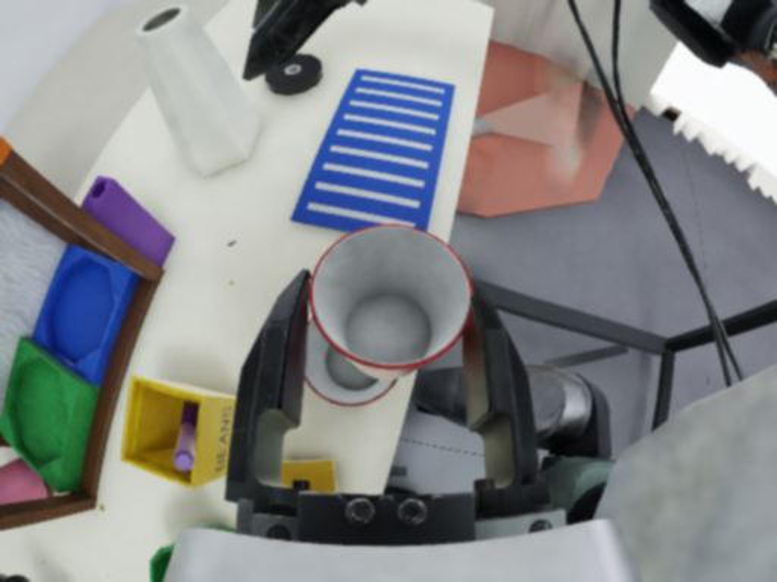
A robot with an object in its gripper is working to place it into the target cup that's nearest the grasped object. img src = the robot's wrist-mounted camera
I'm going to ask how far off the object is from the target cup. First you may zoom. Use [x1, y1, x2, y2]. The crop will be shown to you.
[180, 200, 500, 520]
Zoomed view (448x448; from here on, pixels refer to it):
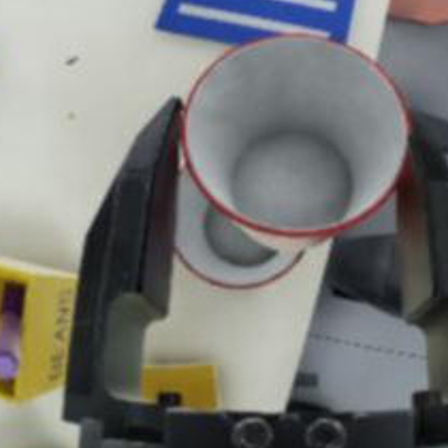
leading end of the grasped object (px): (290, 199)
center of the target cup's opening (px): (239, 213)
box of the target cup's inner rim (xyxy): [169, 145, 310, 284]
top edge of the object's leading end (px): (290, 149)
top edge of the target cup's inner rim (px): (240, 145)
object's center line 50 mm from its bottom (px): (297, 123)
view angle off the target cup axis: 9.0 degrees
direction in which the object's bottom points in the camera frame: [-0.03, 0.48, 0.88]
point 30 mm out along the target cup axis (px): (231, 199)
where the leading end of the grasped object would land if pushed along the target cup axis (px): (289, 207)
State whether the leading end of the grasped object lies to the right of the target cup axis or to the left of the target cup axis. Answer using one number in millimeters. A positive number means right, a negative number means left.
17.8
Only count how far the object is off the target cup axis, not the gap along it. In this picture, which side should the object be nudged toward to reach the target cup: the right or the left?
It should be nudged toward the left.
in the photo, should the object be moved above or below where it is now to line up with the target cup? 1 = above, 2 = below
2
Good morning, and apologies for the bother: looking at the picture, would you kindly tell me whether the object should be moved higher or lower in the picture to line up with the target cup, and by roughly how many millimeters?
Lower, by 2.2 mm
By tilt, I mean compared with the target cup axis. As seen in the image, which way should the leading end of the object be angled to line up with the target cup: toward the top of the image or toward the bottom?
top
